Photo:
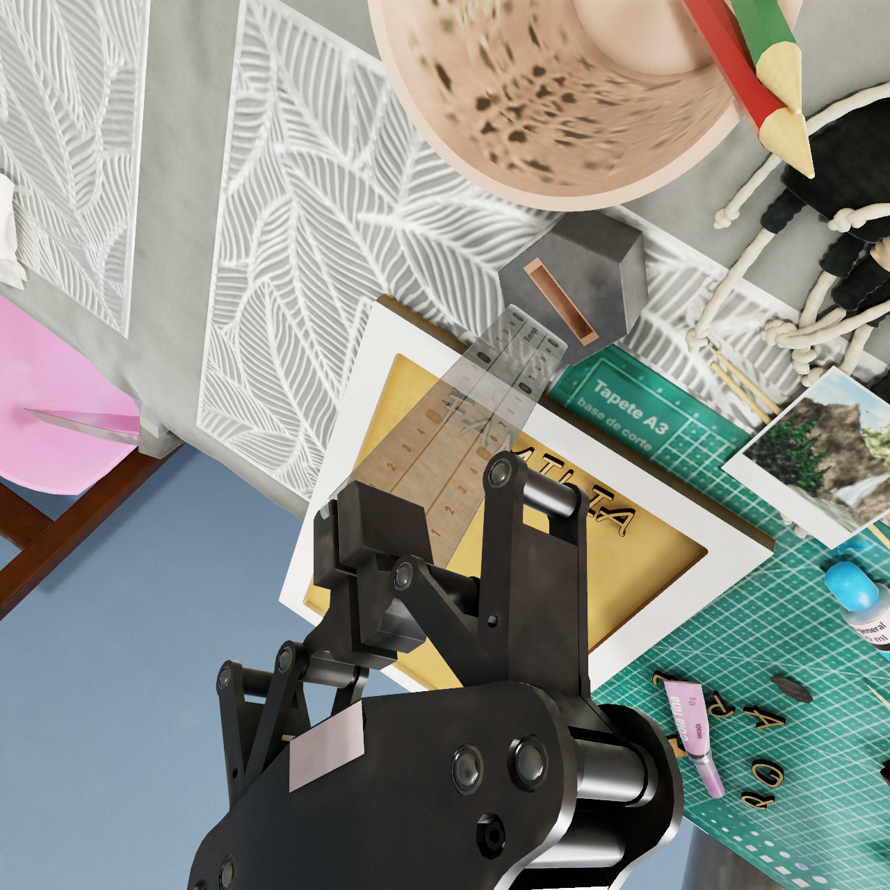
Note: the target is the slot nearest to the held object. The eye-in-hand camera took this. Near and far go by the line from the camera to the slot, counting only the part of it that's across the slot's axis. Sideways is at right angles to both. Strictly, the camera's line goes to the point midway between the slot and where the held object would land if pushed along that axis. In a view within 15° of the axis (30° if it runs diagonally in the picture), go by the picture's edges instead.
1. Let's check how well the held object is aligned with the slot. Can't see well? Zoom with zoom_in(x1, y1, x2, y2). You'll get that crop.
zoom_in(320, 190, 670, 540)
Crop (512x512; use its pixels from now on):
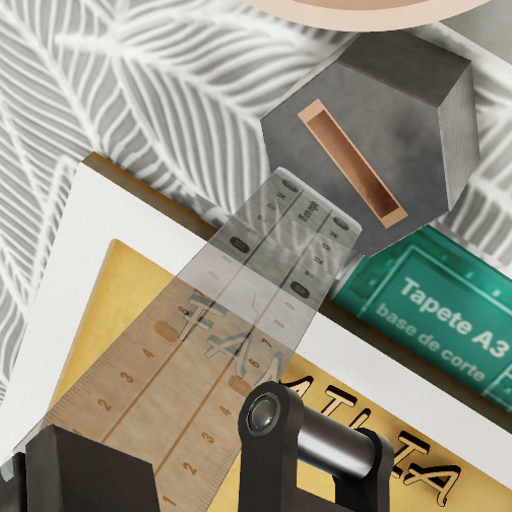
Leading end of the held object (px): (320, 198)
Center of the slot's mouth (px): (353, 165)
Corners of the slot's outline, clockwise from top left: (306, 122), (324, 109), (399, 207), (381, 218)
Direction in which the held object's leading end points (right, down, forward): [0.32, -0.43, 0.84]
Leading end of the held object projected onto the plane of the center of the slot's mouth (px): (325, 190)
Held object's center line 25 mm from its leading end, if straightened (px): (287, 239)
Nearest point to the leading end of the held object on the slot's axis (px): (347, 172)
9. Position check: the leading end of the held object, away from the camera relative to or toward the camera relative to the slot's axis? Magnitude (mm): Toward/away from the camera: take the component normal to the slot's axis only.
11.9 mm away
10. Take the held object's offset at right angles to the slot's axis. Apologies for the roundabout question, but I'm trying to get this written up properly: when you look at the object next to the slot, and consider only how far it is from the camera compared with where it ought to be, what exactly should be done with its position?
Move it closer to the camera
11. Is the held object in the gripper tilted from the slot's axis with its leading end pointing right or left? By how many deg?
1° left
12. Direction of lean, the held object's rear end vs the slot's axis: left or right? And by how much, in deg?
1° right
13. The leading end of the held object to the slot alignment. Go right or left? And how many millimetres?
1.6 mm right
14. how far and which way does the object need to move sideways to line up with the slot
1.6 mm right
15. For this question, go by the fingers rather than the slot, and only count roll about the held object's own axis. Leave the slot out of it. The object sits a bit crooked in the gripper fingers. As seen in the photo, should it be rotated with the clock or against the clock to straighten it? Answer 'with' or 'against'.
with
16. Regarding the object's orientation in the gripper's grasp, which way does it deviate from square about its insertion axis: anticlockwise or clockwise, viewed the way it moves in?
Anticlockwise
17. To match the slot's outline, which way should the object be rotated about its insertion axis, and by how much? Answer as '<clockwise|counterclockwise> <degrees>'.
clockwise 17
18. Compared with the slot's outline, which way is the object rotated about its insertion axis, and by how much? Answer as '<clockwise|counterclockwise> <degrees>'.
counterclockwise 17
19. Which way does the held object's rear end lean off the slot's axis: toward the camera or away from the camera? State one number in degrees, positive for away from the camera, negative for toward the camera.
-13
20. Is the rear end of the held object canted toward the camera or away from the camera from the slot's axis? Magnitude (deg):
13° toward
